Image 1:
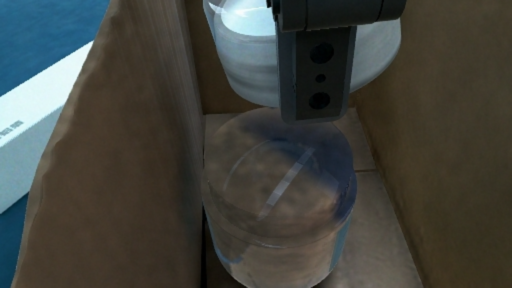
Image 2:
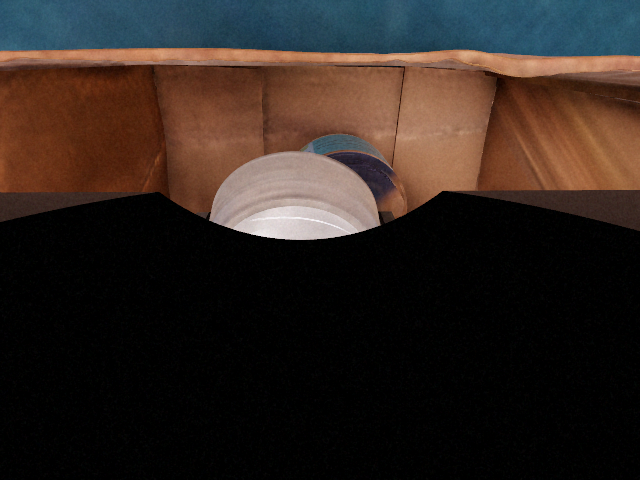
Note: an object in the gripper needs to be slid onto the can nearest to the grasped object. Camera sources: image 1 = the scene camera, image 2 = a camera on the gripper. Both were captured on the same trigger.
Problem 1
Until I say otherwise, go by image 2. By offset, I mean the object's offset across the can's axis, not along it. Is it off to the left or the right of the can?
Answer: left
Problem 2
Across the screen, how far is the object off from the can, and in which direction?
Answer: 25.0 mm to the left
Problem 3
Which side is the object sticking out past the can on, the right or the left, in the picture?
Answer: left
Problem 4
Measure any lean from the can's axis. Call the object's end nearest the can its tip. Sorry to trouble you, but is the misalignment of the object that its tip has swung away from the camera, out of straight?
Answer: No
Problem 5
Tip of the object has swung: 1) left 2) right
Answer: 2
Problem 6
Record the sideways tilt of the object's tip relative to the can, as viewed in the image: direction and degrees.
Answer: Right, 3°
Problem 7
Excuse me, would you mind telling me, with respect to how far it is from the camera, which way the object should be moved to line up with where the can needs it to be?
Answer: Farther from the camera
